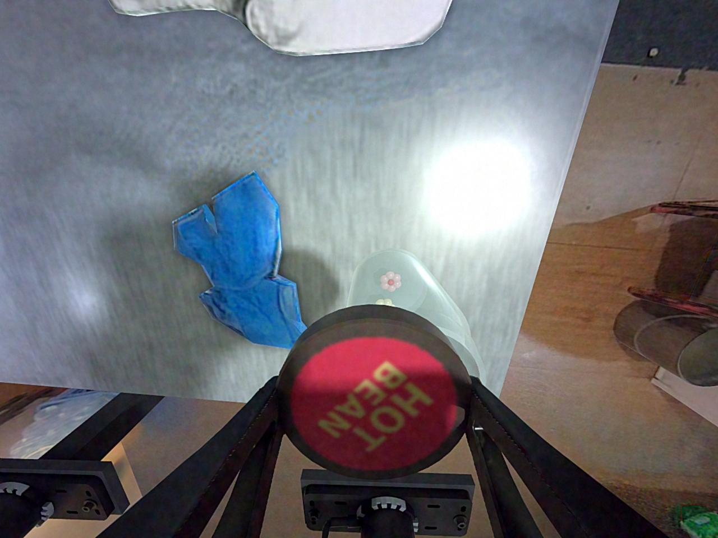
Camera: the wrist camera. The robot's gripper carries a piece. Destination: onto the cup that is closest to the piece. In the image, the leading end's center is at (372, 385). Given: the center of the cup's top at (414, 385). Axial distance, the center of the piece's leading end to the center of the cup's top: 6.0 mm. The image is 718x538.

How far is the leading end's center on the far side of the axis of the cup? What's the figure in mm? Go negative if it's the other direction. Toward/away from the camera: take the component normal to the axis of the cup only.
-7.7

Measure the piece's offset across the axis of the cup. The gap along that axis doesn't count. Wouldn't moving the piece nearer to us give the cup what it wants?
No

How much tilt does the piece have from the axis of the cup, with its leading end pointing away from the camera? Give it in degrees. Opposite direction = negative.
1

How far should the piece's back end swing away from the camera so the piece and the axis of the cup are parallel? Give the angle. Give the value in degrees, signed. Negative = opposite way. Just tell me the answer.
1

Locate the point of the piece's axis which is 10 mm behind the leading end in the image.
(372, 406)

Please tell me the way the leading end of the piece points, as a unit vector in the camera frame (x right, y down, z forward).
[0.03, -0.28, 0.96]

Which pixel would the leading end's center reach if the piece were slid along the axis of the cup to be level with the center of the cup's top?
(372, 375)
